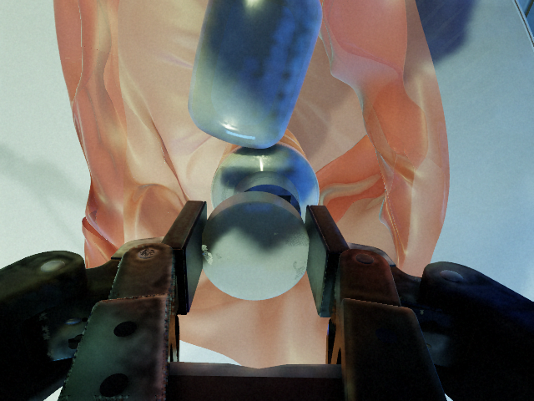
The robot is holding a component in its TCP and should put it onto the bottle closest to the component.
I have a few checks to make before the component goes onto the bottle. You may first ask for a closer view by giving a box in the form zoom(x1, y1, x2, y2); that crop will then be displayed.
zoom(200, 150, 380, 330)
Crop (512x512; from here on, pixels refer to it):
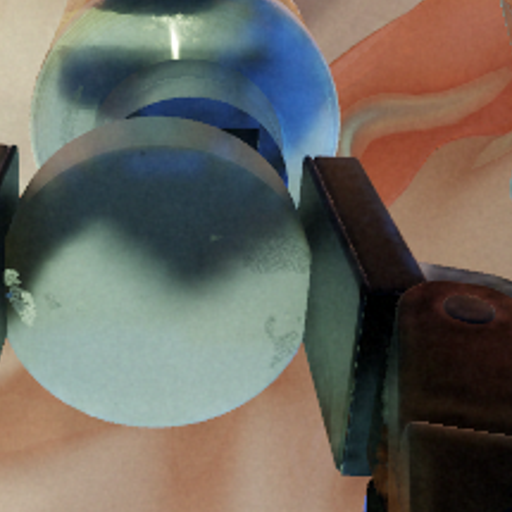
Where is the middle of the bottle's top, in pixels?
(188, 190)
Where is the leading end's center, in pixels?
(157, 255)
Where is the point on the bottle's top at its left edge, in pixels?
(87, 192)
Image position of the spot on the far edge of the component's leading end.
(161, 379)
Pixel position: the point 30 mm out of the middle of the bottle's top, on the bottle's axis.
(195, 297)
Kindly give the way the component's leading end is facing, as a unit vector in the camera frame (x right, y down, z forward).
[-0.03, -0.35, 0.94]
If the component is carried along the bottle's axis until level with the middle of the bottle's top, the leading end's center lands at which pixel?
(157, 188)
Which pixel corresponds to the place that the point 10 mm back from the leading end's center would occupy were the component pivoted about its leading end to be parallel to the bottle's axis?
(156, 296)
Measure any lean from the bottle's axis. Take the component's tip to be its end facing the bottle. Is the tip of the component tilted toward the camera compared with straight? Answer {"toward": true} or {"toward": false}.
{"toward": false}
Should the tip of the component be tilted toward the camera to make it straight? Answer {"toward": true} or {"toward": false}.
{"toward": true}
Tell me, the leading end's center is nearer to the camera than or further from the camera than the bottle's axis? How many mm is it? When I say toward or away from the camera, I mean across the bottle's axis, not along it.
0.5 mm nearer
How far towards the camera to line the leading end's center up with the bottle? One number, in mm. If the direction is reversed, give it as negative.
-0.5
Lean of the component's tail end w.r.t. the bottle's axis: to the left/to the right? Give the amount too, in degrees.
0°
